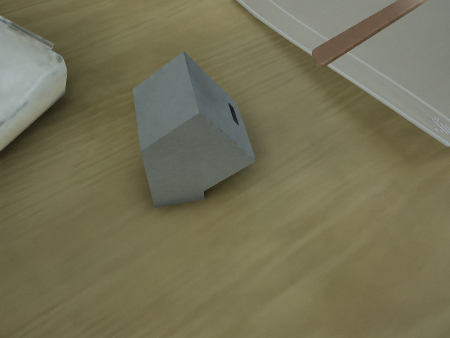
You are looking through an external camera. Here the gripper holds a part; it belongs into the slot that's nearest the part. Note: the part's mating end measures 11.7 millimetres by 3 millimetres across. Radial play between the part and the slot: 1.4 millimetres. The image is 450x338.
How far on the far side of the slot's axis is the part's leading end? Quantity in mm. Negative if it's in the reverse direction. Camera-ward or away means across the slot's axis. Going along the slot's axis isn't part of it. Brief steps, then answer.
Leading end at (314, 60), slot at (233, 113)
Gap along the axis ≈ 49.4 mm
Pushed straight in, it lands at (232, 113)
Its miss has a component of 1.0 px to the near side
Scale that way ≈ 0.48 px/mm
Offset = 1.0 / 0.48 = 2.1 mm
=> -2.1
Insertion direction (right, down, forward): [-0.81, 0.48, 0.34]
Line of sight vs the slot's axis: 75°
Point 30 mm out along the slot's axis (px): (281, 82)
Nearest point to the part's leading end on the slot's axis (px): (315, 61)
